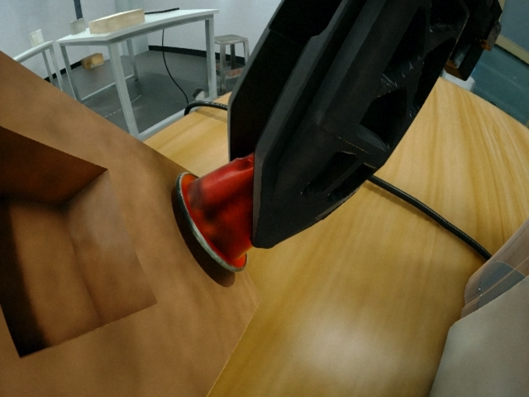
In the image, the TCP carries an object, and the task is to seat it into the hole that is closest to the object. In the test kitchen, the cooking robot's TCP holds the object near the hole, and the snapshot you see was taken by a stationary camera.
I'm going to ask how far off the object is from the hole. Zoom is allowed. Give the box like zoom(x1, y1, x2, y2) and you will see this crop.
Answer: zoom(60, 130, 290, 360)
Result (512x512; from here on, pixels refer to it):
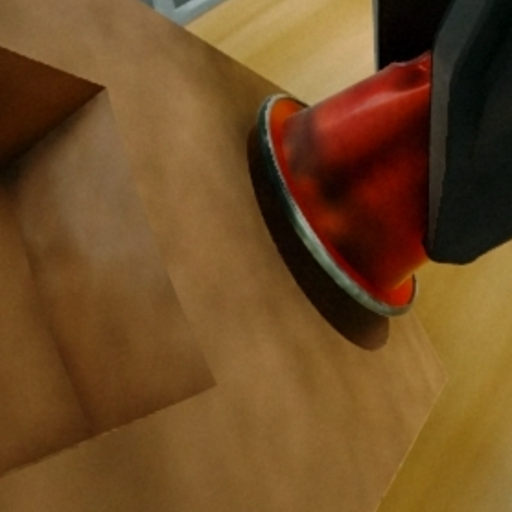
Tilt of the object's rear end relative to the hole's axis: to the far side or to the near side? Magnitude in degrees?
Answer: Near side, 4.3 degrees
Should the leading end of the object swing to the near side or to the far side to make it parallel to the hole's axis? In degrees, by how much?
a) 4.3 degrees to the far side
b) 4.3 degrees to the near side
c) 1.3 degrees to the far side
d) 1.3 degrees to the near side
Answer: b
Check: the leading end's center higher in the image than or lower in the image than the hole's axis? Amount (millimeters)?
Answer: Higher, 2.6 mm
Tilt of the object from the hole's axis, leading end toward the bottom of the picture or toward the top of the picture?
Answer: Down
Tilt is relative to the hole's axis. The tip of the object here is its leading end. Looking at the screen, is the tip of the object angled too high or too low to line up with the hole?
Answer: Too low
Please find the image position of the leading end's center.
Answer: [338, 204]
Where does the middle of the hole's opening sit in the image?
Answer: [324, 232]
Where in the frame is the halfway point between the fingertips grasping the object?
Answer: [413, 176]
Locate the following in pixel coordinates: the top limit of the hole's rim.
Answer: [265, 119]
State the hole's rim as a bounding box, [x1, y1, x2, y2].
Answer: [247, 119, 389, 351]
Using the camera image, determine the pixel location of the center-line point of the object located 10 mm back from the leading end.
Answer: [394, 169]
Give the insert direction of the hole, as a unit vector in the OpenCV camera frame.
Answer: [-0.88, 0.47, 0.04]
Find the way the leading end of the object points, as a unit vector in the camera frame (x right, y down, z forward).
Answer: [-0.84, 0.53, 0.11]
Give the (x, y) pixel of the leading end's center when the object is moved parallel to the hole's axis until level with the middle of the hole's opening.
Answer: [312, 219]
